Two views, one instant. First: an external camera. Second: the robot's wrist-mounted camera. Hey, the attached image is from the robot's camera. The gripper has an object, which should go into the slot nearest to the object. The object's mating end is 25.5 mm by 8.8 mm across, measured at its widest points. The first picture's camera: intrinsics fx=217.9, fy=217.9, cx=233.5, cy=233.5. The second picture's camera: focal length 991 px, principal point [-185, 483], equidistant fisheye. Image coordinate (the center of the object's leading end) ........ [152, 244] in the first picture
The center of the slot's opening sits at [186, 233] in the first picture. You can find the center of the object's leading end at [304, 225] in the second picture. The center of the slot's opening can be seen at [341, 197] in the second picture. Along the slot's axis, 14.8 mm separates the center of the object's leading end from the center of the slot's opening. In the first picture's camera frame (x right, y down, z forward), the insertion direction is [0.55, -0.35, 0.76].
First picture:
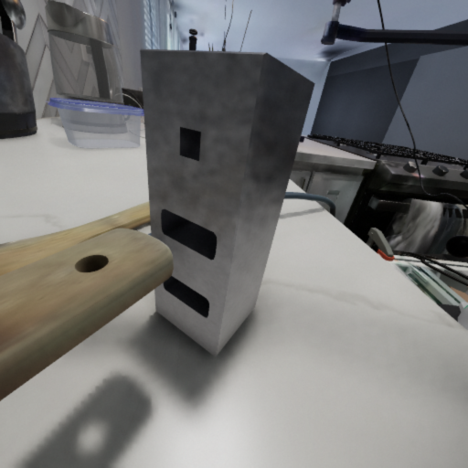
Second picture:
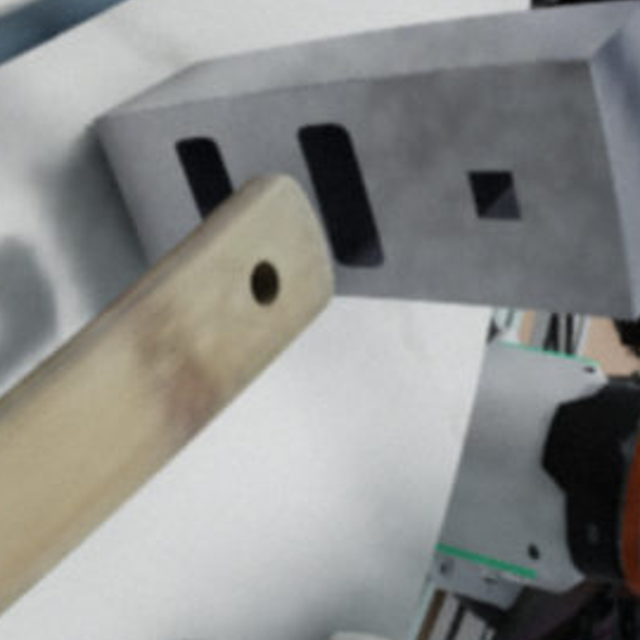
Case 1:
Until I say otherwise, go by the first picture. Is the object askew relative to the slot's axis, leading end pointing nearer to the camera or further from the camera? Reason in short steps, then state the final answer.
If it were straight, the object would be seen about 60° from end-on
It's seen about 57° from end-on
Its rear end leans 60 - 57 = 3° nearer to the camera, so its leading end points further from the camera
=> Further
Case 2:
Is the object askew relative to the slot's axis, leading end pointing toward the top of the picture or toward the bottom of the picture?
Up
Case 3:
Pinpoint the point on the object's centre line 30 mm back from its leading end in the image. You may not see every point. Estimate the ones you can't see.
[48, 301]
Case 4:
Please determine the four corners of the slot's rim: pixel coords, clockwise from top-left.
[160, 207], [217, 234], [214, 261], [161, 232]
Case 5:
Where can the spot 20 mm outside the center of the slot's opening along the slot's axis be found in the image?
[141, 255]
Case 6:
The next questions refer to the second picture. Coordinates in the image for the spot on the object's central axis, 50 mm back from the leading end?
[128, 388]
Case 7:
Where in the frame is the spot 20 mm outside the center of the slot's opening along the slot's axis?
[284, 242]
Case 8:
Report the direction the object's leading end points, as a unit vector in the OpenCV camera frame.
[0.76, -0.61, 0.23]
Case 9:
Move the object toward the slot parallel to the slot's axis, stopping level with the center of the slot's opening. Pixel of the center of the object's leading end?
[346, 192]
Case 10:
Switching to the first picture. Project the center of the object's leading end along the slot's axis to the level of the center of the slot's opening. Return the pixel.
[185, 229]
